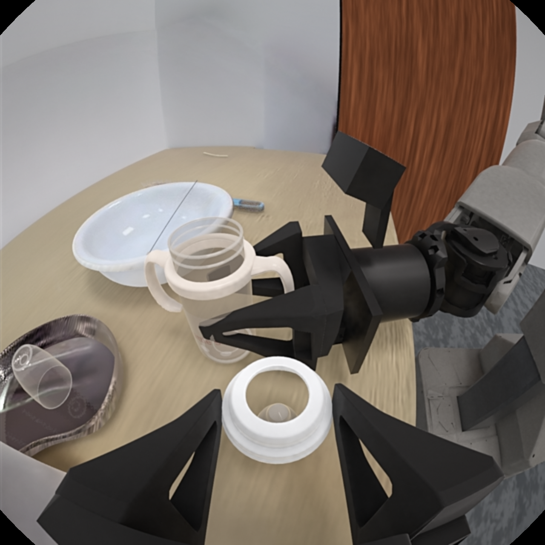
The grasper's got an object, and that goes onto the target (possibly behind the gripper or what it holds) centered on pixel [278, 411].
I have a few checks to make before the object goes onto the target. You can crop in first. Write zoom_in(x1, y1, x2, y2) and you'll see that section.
zoom_in(220, 330, 370, 480)
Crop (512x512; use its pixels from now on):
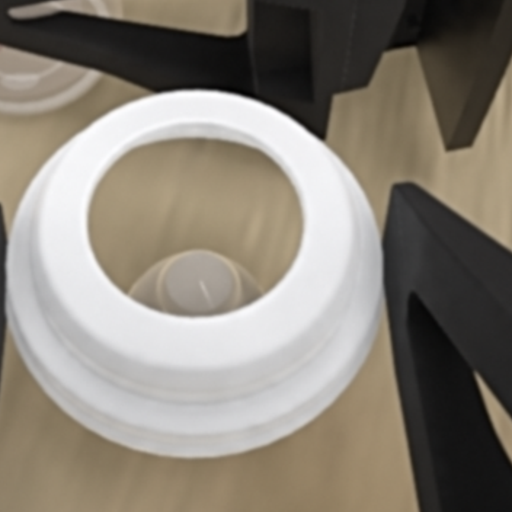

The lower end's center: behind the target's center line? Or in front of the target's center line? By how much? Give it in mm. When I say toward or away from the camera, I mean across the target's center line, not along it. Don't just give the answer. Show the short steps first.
Lower end at [194, 279], target at [199, 279]
Gap along the axis ≈ 5.6 mm
Pushed straight on, it lands at [193, 290]
Its miss has a component of 10.7 px toward the viewer
Scale that way ≈ 6.34 px/mm
Offset = 10.7 / 6.34 = 1.7 mm
Final answer: 1.7 mm in front

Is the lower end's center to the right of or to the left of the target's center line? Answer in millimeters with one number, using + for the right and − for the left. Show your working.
Lower end at [194, 279], target at [199, 279]
Gap along the axis ≈ 5.6 mm
Pushed straight on, it lands at [193, 290]
Its miss has a component of 5.1 px to the left
Scale that way ≈ 7.01 px/mm
Offset = 5.1 / 7.01 = 0.7 mm
Final answer: -0.7

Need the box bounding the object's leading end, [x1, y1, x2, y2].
[8, 121, 380, 458]

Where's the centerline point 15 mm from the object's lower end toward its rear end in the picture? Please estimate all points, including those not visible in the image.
[195, 241]

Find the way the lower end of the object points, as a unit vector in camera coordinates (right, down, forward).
[0.00, 0.77, 0.64]

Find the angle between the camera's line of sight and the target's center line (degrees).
18

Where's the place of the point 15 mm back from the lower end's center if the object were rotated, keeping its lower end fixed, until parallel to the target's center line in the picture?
[195, 243]
